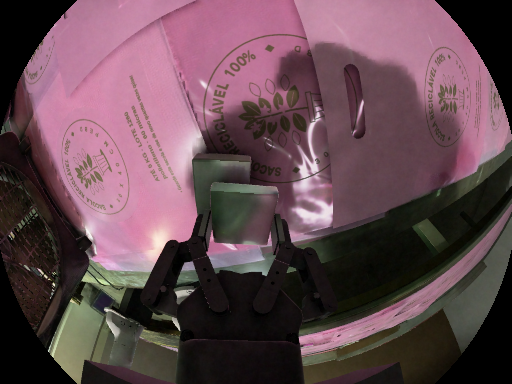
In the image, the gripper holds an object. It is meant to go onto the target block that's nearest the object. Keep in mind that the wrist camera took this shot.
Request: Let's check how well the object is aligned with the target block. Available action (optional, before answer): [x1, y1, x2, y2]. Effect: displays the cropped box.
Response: [160, 120, 340, 300]
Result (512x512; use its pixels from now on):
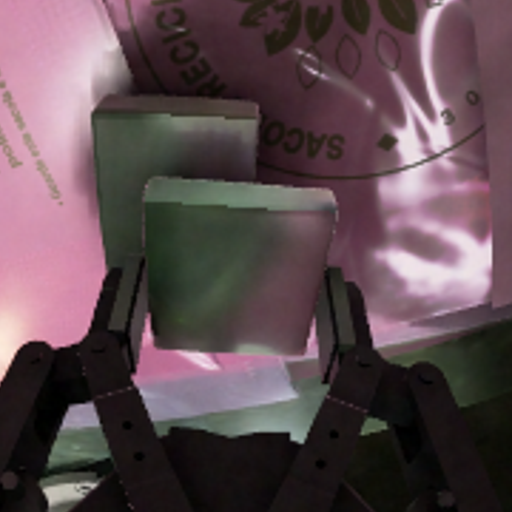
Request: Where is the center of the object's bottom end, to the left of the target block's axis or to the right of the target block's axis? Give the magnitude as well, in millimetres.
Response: 24 mm right
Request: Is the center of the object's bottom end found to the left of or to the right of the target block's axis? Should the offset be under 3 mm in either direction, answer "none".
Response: Right
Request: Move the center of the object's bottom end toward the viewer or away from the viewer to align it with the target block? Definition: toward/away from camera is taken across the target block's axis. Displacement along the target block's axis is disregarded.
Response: Toward
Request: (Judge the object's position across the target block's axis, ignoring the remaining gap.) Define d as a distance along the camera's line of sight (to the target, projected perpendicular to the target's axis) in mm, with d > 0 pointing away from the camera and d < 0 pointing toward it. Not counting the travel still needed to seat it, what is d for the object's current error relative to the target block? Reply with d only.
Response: 11
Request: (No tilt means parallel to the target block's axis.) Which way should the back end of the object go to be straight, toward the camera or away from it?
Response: Toward the camera, by 4.1°.
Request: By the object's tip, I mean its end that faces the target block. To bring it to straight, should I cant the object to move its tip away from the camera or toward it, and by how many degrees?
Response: Tip away from the camera, 4.1°
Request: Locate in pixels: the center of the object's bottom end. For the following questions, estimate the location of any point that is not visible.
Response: x=234, y=264
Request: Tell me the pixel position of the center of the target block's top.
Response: x=172, y=220
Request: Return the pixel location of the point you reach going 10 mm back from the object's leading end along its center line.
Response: x=234, y=283
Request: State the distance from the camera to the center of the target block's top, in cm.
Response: 18.3 cm
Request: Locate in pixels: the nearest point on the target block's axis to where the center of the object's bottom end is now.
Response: x=170, y=229
